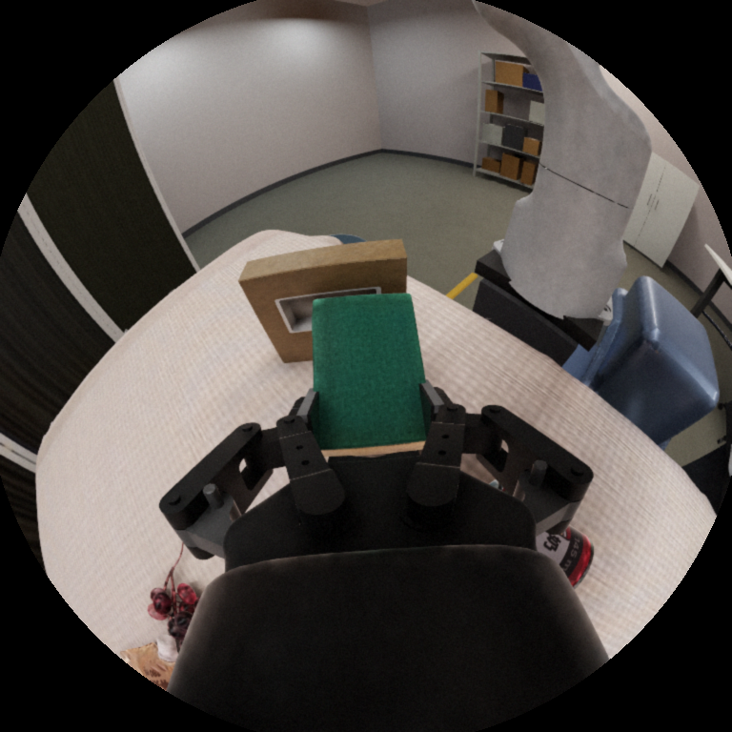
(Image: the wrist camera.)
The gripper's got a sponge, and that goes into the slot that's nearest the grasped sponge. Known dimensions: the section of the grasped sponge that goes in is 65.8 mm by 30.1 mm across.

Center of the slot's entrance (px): [330, 311]
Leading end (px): [362, 307]
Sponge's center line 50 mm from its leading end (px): [367, 372]
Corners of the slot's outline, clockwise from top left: [278, 300], [376, 288], [379, 322], [292, 331]
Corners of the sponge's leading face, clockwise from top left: [313, 298], [409, 291], [405, 316], [320, 322]
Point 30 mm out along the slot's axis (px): [328, 342]
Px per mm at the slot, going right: 1.4
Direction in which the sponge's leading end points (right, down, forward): [-0.07, -0.91, 0.41]
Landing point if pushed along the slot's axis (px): [362, 304]
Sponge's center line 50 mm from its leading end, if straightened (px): [365, 365]
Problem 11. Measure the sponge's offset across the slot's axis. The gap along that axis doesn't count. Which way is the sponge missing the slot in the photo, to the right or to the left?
It's missing it to the right.
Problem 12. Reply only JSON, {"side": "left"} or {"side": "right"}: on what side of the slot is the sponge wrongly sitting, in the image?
{"side": "right"}
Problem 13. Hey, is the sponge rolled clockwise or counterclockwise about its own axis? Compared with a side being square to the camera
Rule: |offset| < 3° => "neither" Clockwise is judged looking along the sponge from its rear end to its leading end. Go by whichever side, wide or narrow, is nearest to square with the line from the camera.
neither
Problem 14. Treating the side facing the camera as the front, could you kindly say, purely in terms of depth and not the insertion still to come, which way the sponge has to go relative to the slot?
Toward the back
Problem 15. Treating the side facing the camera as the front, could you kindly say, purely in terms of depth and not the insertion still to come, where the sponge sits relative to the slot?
In front of it
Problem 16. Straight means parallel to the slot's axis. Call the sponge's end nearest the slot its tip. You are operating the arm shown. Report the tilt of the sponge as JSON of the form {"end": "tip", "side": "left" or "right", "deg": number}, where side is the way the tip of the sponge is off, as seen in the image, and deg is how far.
{"end": "tip", "side": "left", "deg": 2.2}
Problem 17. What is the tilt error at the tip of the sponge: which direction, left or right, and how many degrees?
Left, 2.2°
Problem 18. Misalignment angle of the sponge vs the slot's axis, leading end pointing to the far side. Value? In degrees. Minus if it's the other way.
-9.3
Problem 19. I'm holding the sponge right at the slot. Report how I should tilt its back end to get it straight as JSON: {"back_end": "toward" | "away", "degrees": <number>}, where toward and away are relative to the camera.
{"back_end": "toward", "degrees": 9.3}
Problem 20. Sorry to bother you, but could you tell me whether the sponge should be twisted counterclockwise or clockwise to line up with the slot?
Counterclockwise
